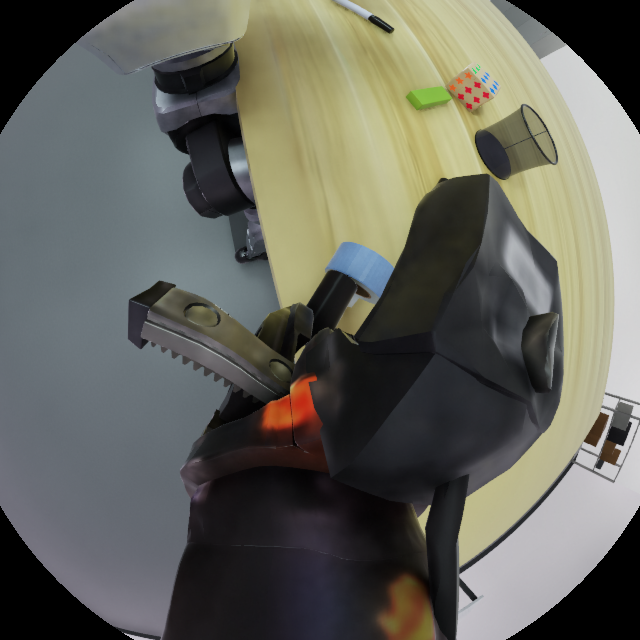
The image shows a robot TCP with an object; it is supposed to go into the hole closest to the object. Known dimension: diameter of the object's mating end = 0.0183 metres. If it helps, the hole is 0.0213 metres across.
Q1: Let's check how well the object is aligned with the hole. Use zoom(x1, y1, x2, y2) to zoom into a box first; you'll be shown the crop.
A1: zoom(280, 220, 390, 330)
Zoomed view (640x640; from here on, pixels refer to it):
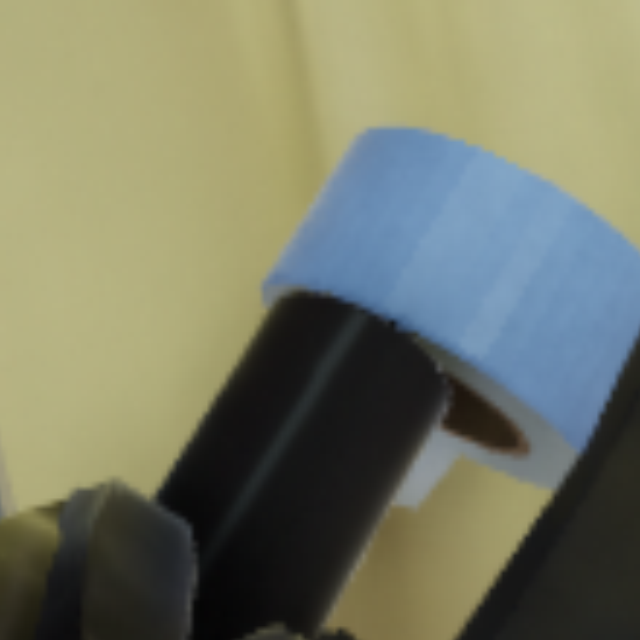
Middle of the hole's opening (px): (425,391)
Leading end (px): (362,350)
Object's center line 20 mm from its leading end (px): (253,536)
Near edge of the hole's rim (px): (440,371)
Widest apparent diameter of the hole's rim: 215 px
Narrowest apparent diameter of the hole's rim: 47 px
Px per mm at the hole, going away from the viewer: 2.2
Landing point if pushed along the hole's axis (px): (376,327)

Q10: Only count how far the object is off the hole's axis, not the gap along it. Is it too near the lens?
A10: Yes

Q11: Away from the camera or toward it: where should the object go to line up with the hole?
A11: Away from it

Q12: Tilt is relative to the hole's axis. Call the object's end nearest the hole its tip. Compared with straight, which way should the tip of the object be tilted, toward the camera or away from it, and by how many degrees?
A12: Toward the camera, 10°

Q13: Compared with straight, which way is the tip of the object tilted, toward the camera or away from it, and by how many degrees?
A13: Away from the camera, 10°
